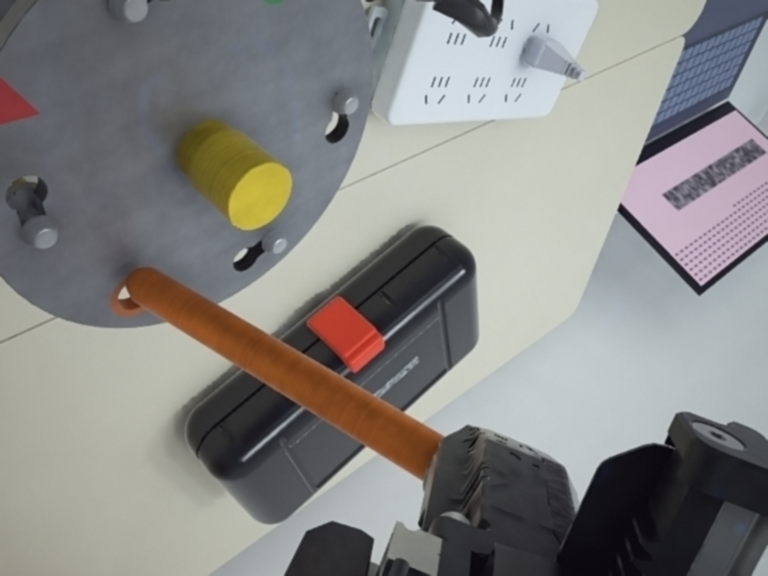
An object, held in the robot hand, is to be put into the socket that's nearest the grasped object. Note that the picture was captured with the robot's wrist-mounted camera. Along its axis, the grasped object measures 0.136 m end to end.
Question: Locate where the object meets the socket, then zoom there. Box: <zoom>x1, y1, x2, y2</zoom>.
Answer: <zoom>60, 180, 280, 400</zoom>
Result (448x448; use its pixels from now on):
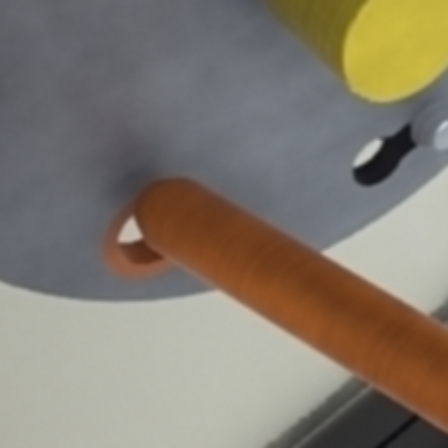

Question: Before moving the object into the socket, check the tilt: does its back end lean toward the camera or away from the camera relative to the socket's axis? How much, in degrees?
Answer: Toward, 1.6°

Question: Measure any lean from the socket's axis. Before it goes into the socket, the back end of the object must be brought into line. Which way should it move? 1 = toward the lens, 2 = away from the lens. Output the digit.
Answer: 2

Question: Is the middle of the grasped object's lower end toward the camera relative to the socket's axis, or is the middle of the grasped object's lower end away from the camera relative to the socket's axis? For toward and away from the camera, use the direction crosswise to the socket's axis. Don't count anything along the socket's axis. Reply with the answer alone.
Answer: Toward

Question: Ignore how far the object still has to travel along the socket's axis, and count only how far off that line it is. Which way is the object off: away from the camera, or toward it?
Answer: toward

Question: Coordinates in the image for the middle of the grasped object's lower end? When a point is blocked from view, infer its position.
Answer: [156, 203]

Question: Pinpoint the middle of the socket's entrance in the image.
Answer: [155, 231]

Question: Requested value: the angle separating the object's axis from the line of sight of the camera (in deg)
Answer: 47.6°

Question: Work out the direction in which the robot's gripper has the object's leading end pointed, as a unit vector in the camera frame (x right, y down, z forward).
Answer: [-0.80, -0.40, 0.44]

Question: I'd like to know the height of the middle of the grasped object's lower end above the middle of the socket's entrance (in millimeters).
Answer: 4.5 mm

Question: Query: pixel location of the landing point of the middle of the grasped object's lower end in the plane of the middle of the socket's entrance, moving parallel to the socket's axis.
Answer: [141, 187]
